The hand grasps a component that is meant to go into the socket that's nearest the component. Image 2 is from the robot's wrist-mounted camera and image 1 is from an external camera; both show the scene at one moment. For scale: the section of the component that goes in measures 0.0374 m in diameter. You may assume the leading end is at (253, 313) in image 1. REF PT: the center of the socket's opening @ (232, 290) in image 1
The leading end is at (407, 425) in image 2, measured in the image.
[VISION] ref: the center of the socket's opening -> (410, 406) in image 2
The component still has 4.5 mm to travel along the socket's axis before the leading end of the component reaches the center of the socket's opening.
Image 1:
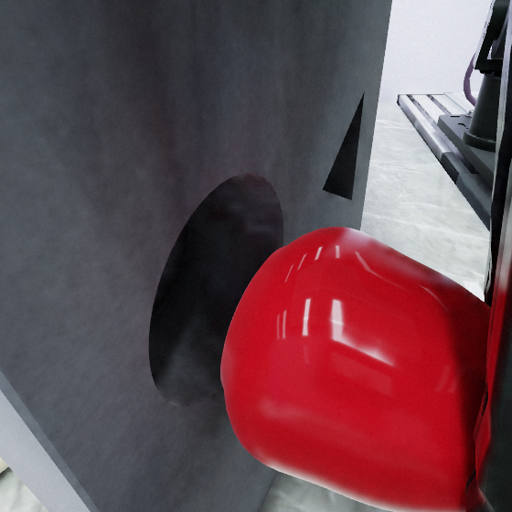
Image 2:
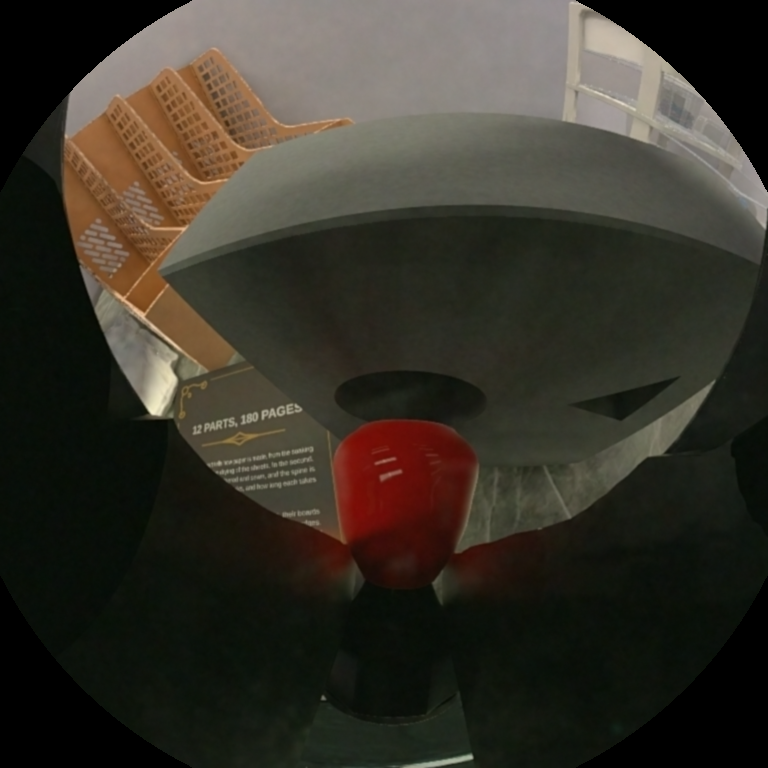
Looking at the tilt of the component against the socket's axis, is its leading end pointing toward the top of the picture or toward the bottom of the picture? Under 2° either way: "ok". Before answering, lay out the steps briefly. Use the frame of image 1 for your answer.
Leading end at (253, 313)
30 mm back along its center line: (441, 399)
If it were straight, that would be at (447, 386)
The difference has a component of 15.1 px toward the bottom of the picture
At about 7.47 px/mm, that's 15.1 / 7.47 = 2.0 mm
Its tail end leans asin(2.0 / 30) = 4° that way, so its leading end points toward the top of the picture
=> up

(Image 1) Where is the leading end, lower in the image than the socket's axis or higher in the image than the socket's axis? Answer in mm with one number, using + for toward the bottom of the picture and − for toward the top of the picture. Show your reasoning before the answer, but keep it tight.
Leading end at (253, 313), socket at (232, 290)
Gap along the axis ≈ 4.5 mm
Pushed straight in, it lands at (231, 305)
Its miss has a component of 14.2 px toward the bottom of the picture
Scale that way ≈ 5.78 px/mm
Offset = 14.2 / 5.78 = 2.5 mm
=> 2.5

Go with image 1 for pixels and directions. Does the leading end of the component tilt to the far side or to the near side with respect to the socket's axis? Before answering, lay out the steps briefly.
Leading end at (253, 313)
30 mm back along its center line: (441, 399)
If it were straight, that would be at (447, 386)
The difference has a component of 2.1 px to the far side
At about 0.93 px/mm, that's 2.1 / 0.93 = 2.3 mm
Its tail end leans asin(2.3 / 30) = 4° that way, so its leading end points to the near side
=> near side

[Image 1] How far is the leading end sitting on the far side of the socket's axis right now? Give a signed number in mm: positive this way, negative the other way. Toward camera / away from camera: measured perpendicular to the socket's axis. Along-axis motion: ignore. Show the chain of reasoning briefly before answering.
Image 1: leading end at (253, 313), socket at (232, 290)
Image 2: leading end at (407, 425), socket at (410, 406)
Let g be the gap along the axis, d the offset away from image 1's camera, and s the offset downward in image 1
s ≈ 2.5 mm
In image 1 it looks 4.7 mm out along the axis: 0.9 g + 0.44 d - 0.01 s = 4.7
In image 2 it looks -0.5 mm across the axis (right is positive): 0.75 d - 0.66 s = -0.5
Solving: g = 4.5 mm, d = 1.5 mm
=> 1.5
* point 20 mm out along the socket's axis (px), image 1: (346, 330)
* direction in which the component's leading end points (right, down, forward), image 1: [-0.86, -0.33, 0.38]
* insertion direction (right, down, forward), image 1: [-0.86, -0.25, 0.44]
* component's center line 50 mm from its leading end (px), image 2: (396, 606)
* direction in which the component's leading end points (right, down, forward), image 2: [0.06, -0.94, 0.33]
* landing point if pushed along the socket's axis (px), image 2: (408, 409)

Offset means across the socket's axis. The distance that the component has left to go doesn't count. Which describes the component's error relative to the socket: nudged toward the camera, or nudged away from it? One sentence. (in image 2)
It's nudged away from the camera.
